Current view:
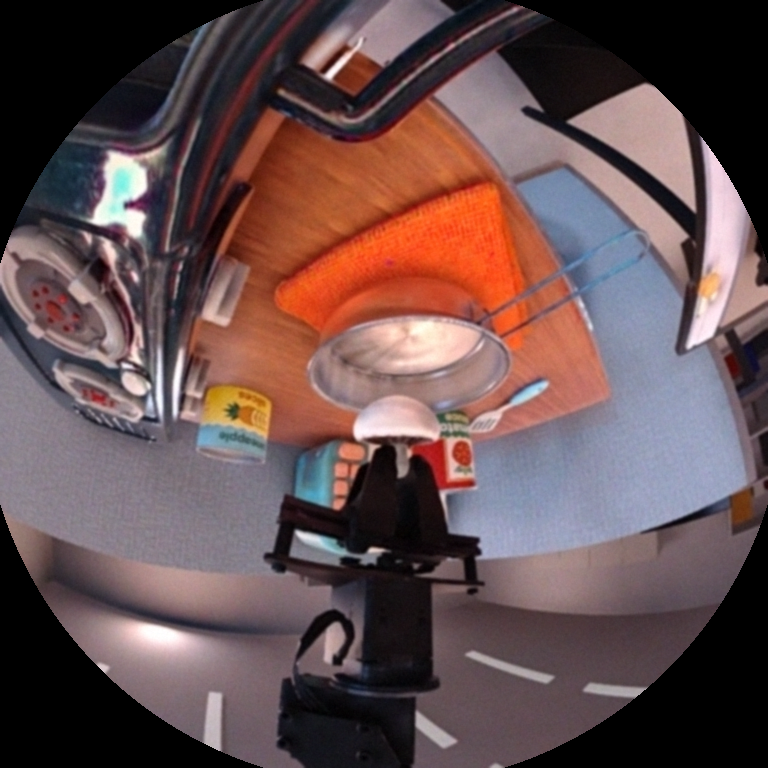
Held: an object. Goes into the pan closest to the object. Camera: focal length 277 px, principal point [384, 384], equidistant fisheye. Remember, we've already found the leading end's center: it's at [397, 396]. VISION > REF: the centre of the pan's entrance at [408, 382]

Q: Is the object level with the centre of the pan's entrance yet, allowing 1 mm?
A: Yes
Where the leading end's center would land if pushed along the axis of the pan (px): [397, 396]
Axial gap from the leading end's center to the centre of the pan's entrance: 0.1 mm
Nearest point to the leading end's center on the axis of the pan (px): [408, 383]
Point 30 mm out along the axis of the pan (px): [412, 442]
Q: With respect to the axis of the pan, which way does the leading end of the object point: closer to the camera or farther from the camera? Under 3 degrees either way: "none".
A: Closer
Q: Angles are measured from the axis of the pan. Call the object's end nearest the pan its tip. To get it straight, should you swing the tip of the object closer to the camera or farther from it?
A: farther
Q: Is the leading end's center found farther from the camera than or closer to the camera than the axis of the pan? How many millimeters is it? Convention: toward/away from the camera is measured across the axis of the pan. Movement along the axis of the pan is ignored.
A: 16.2 mm farther
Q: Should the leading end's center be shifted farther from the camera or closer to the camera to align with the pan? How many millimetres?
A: 16.2 mm closer
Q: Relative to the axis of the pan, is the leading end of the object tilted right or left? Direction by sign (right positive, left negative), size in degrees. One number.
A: 3
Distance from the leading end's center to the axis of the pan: 17.4 mm
